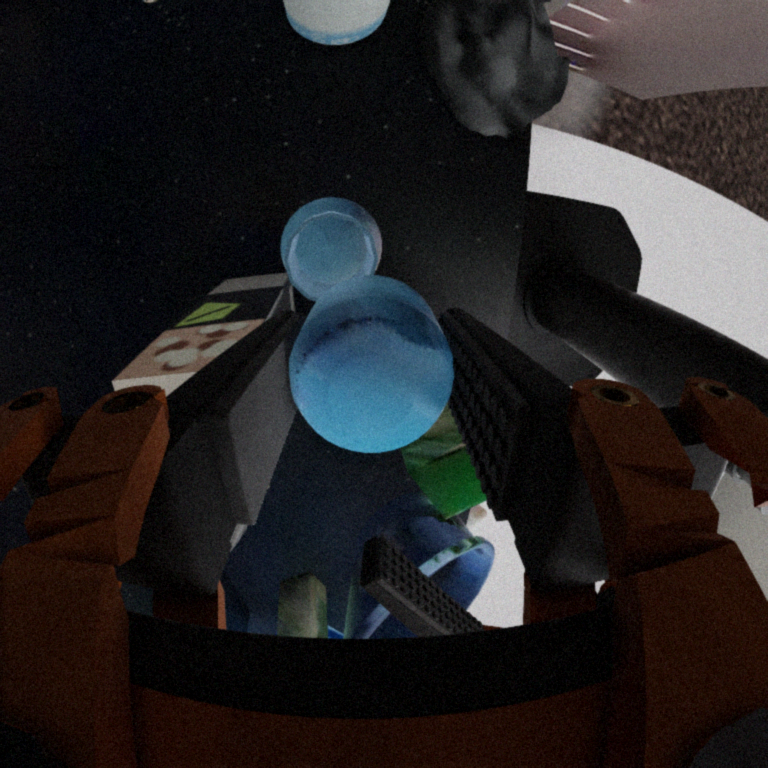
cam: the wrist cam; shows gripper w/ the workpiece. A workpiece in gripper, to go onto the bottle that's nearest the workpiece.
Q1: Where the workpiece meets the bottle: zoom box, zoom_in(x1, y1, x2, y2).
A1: zoom_in(200, 130, 520, 450)
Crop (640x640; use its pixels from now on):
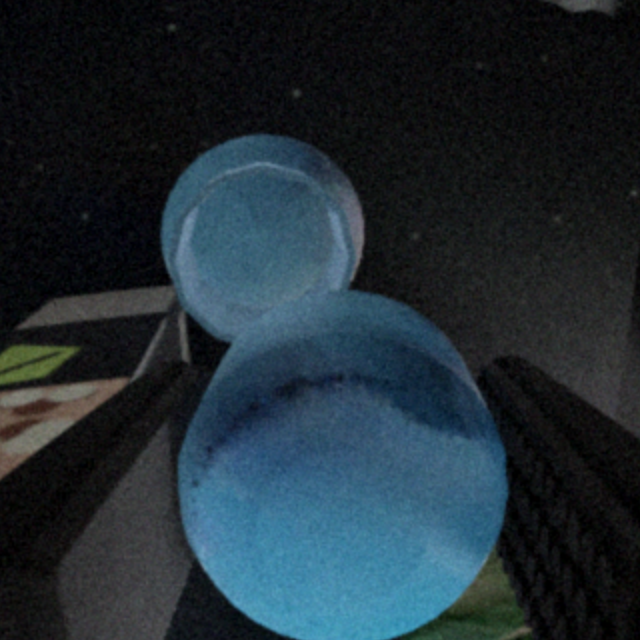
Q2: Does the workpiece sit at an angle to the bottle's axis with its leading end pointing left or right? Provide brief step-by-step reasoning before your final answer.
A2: Leading end at (342, 424)
30 mm back along its center line: (342, 520)
If it were straight, that would be at (369, 521)
The difference has a component of 26.6 px left
At about 9.28 px/mm, that's 26.6 / 9.28 = 2.9 mm
Its back end leans asin(2.9 / 30) = 6° that way, so its leading end points right
=> Right
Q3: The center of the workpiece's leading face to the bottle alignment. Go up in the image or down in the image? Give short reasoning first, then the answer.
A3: Leading end at (342, 424), bottle at (262, 259)
Gap along the axis ≈ 32.5 mm
Pushed straight on, it lands at (325, 362)
Its miss has a component of 105.6 px down in the image
Scale that way ≈ 5.48 px/mm
Offset = 105.6 / 5.48 = 19.3 mm
=> Up
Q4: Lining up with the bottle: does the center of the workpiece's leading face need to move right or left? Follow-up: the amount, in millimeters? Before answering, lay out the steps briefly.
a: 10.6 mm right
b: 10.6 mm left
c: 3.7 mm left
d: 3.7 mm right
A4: Leading end at (342, 424), bottle at (262, 259)
Gap along the axis ≈ 32.5 mm
Pushed straight on, it lands at (325, 362)
Its miss has a component of 60.0 px right
Scale that way ≈ 5.66 px/mm
Offset = 60.0 / 5.66 = 10.6 mm
=> b
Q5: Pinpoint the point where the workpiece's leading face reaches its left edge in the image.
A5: (207, 426)
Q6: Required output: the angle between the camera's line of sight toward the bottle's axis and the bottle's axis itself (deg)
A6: 8
